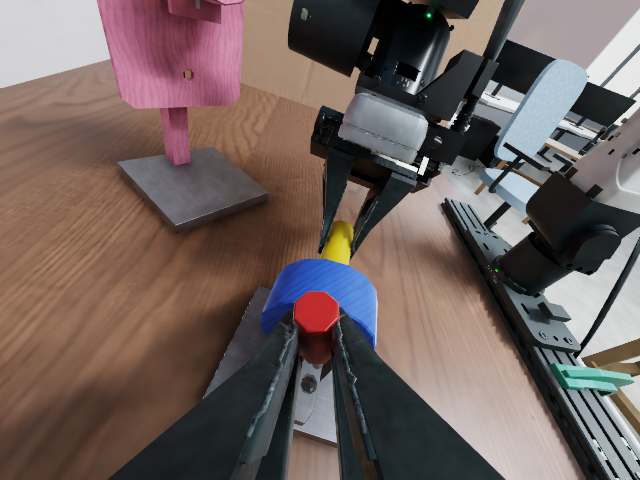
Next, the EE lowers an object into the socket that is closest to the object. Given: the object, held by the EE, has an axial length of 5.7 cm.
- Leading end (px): (317, 366)
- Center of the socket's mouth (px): (308, 383)
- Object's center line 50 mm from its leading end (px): (316, 319)
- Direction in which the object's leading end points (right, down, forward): [0.00, 0.69, 0.72]
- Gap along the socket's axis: 10.5 mm
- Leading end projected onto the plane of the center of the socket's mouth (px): (311, 373)

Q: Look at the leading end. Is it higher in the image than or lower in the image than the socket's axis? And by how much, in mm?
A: Higher, 4.6 mm

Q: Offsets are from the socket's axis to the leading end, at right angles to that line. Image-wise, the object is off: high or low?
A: High

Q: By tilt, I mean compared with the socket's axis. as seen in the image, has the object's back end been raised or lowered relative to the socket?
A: it's been lowered.

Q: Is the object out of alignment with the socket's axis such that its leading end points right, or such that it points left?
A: Right

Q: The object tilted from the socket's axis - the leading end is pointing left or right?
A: Right
